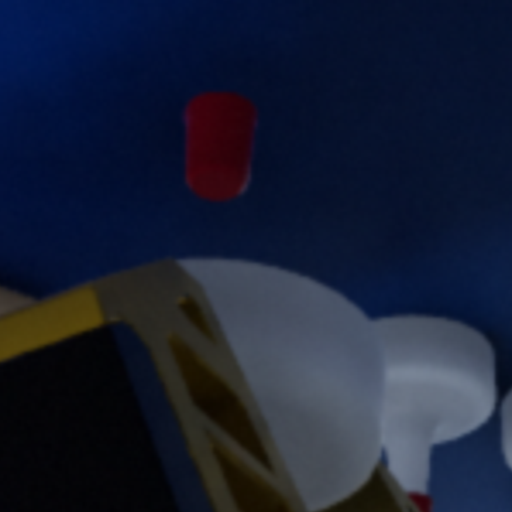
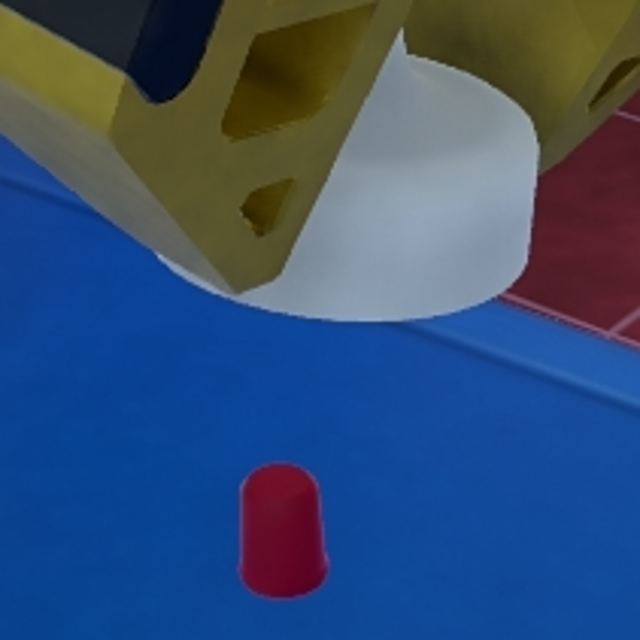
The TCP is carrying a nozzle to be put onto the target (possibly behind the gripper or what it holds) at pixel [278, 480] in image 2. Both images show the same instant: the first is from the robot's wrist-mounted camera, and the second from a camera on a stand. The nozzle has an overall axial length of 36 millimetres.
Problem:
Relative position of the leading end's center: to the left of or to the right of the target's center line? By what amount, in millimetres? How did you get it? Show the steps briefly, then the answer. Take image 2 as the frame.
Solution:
Leading end at (338, 236), target at (278, 480)
Gap along the axis ≈ 25.1 mm
Pushed straight on, it lands at (346, 483)
Its miss has a component of 67.8 px right
Scale that way ≈ 10.93 px/mm
Offset = 67.8 / 10.93 = 6.2 mm
Answer: 6.2 mm right
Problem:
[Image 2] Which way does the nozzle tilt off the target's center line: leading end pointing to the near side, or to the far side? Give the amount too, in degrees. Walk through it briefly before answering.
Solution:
If it were straight, the nozzle would be seen about 62° from end-on
It's seen about 66° from end-on
Its back end leans 66 - 62 = 4° to the far side, so its leading end points to the near side
Answer: 4° to the near side
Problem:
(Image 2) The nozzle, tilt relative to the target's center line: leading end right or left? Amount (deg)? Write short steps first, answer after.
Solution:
Leading end at (338, 236)
10 mm back along its center line: (344, 122)
If it were straight, that would be at (334, 124)
The difference has a component of 10.0 px right
At about 12.37 px/mm, that's 10.0 / 12.37 = 0.8 mm
Its back end leans asin(0.8 / 10) = 5° that way, so its leading end points left
Answer: 5° left
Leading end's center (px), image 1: (224, 355)
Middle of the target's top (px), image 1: (216, 186)
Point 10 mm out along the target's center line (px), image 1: (211, 260)
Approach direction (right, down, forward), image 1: [0.06, -0.68, 0.73]
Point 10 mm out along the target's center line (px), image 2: (272, 387)
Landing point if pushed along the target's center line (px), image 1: (236, 156)
